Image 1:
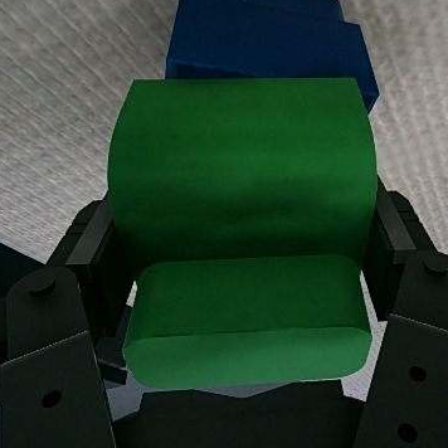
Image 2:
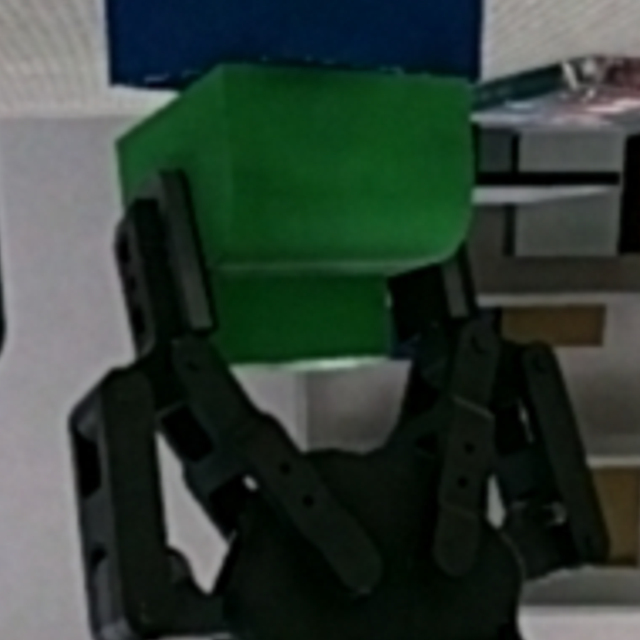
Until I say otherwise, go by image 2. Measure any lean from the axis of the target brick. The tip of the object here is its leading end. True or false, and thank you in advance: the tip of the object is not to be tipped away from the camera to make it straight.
True

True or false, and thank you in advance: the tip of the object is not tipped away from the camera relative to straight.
False

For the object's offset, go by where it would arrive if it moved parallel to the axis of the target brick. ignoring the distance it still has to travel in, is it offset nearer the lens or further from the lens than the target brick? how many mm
nearer the lens, 1.2 mm

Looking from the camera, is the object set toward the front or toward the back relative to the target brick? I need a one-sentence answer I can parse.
It is set toward the front.

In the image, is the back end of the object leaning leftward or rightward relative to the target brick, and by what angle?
Rightward, 5°

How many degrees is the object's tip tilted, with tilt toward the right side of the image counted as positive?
-5°

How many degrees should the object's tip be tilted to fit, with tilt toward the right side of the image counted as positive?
5°

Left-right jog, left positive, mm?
-2.3 mm

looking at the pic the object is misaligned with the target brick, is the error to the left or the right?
to the left
